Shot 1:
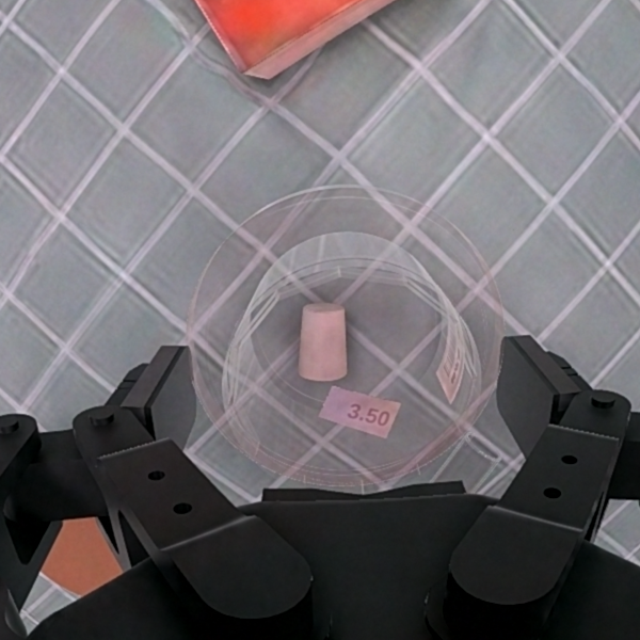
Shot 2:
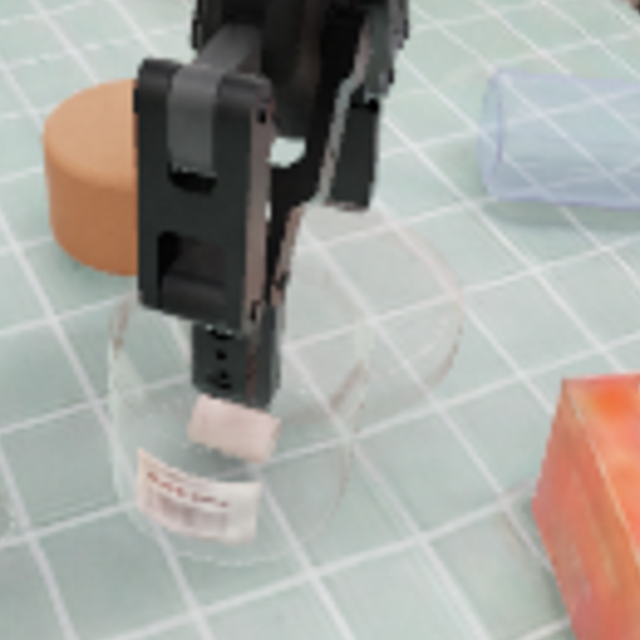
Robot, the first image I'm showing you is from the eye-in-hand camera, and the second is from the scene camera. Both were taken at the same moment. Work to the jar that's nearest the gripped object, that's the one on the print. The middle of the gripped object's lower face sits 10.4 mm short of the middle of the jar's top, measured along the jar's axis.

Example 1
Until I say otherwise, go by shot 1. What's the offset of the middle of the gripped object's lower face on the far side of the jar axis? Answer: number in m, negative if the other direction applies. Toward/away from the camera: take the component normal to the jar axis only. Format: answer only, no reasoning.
-0.0219
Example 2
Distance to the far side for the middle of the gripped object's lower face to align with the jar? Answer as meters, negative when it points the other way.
0.0219
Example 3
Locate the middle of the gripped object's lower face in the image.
[345, 339]
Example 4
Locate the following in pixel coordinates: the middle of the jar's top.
[352, 394]
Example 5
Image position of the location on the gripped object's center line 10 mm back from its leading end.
[347, 353]
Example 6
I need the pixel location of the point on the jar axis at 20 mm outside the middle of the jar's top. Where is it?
[356, 427]
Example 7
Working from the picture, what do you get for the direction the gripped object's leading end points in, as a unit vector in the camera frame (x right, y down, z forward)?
[0.04, -0.16, 0.99]
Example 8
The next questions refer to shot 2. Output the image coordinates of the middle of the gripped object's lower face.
[316, 316]
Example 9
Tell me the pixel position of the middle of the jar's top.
[241, 326]
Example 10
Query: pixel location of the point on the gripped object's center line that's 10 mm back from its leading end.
[319, 289]
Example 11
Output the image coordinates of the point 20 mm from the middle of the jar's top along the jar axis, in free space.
[244, 274]
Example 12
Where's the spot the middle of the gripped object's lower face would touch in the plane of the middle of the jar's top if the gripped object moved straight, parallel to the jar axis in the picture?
[313, 342]
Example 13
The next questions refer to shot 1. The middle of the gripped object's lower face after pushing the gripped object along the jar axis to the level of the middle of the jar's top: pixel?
[344, 326]
